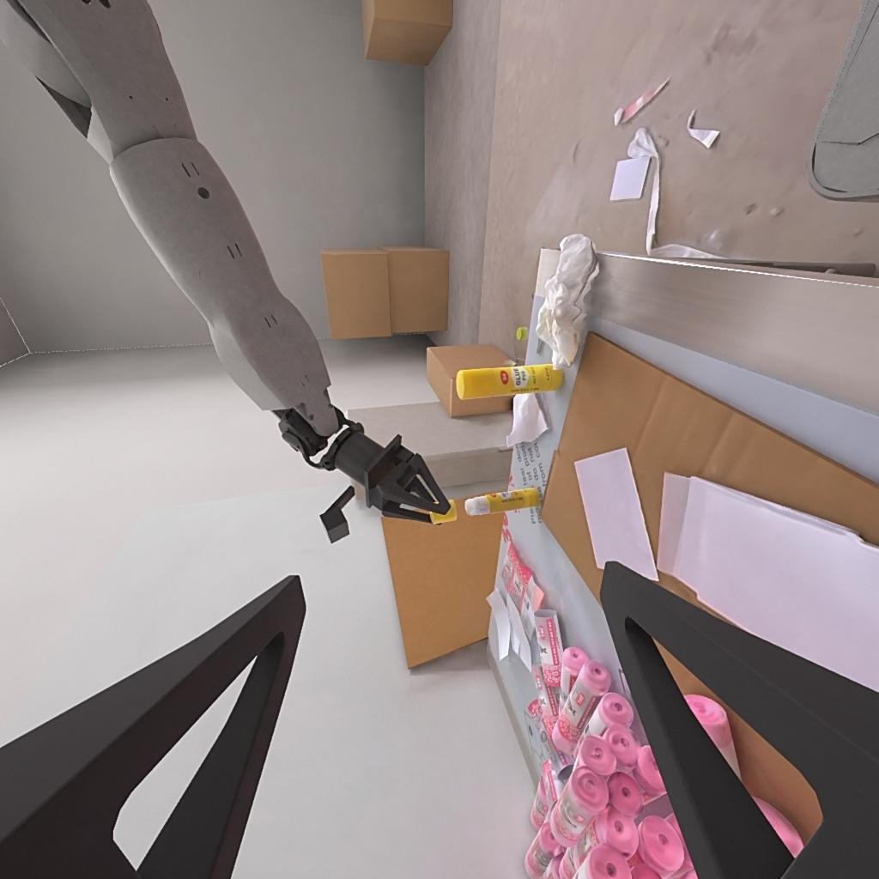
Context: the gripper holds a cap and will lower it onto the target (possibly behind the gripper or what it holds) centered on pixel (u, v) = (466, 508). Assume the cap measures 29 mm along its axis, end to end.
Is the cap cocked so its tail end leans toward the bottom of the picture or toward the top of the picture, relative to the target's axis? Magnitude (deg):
Down, 1 degree
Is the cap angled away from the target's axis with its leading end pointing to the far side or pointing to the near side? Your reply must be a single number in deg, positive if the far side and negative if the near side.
0
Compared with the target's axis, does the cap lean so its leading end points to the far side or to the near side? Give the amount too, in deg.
0 degrees
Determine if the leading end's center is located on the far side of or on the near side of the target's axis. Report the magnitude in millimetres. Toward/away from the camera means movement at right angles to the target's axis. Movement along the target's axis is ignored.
Unclear from this view: somewhere between 7.0 mm to the near side and 13.0 mm to the far side. I'd look again from closer, or from another side.
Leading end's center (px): (453, 509)
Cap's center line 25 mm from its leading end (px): (434, 513)
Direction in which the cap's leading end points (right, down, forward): [0.97, -0.12, 0.23]
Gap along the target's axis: 16.8 mm
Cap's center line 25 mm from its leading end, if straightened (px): (434, 513)
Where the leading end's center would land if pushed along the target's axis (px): (466, 507)
